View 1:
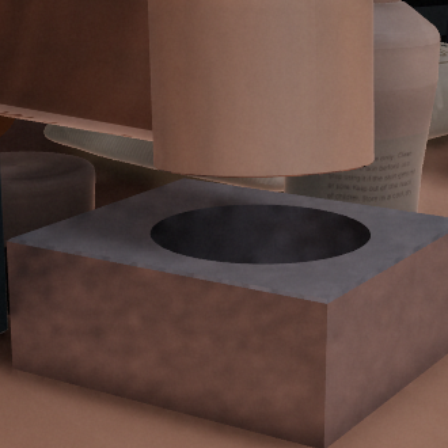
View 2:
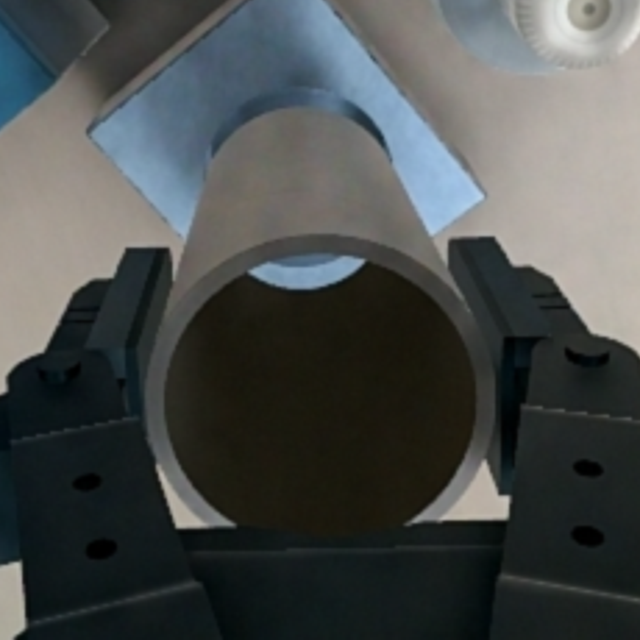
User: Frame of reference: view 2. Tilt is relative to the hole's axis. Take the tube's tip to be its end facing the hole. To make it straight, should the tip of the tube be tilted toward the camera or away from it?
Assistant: The tip should be tilted 6° toward the camera.
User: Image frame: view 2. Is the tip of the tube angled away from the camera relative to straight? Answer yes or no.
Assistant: yes
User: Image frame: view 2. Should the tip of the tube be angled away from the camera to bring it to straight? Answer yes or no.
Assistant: no
